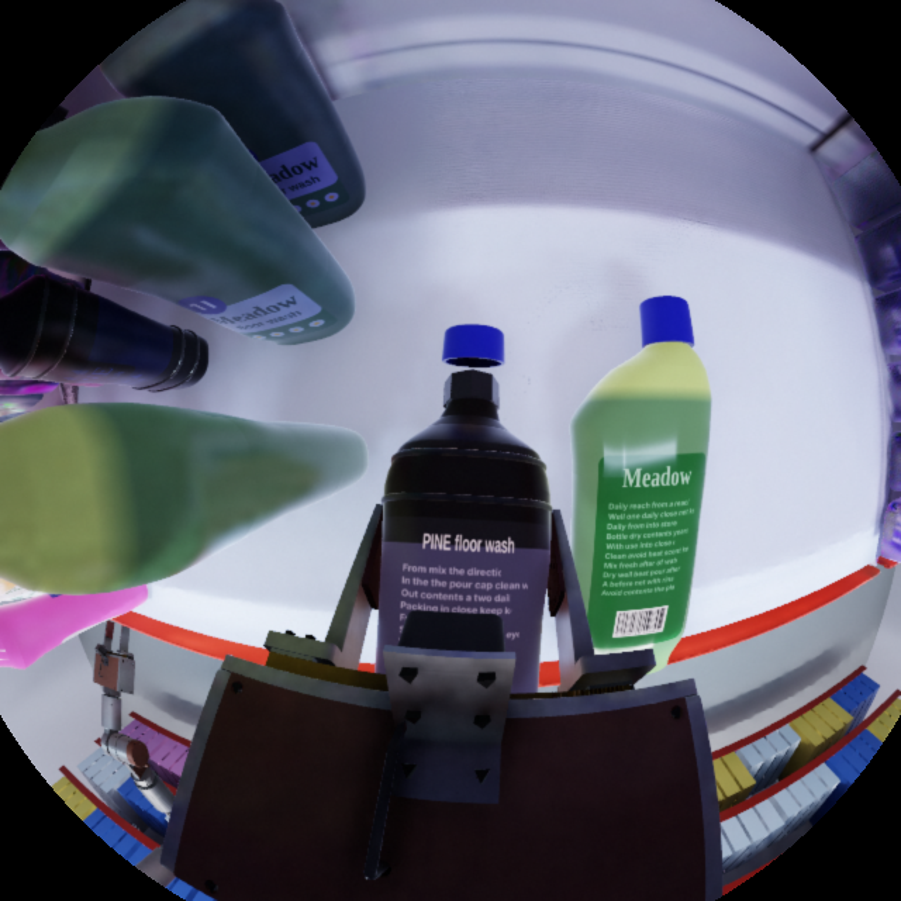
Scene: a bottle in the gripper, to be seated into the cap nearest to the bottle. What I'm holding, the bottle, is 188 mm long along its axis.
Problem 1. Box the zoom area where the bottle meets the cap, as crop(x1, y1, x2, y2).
crop(360, 330, 610, 580)
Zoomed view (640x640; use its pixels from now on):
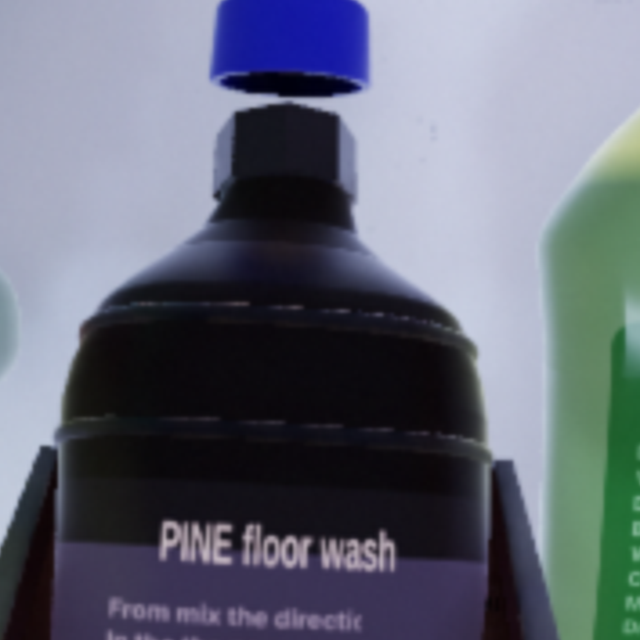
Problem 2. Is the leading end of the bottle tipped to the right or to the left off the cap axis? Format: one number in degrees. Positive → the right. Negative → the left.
0
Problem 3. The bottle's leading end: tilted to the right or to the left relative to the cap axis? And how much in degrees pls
0 degrees
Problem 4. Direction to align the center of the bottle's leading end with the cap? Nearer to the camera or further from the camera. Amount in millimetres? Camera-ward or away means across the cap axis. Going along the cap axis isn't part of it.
Hard to tell from this view: probably between 3.0 mm nearer and 16.0 mm further. I'd look again from closer, or from another side.
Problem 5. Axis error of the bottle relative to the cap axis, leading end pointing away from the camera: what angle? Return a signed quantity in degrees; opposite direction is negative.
23
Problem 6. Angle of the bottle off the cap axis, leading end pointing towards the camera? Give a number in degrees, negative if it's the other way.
-23
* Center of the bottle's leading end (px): [286, 137]
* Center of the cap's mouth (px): [289, 85]
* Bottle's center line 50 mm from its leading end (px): [276, 387]
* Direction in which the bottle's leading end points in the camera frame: [0.06, -0.95, 0.32]
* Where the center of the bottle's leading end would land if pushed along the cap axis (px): [288, 80]
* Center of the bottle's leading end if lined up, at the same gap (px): [287, 140]
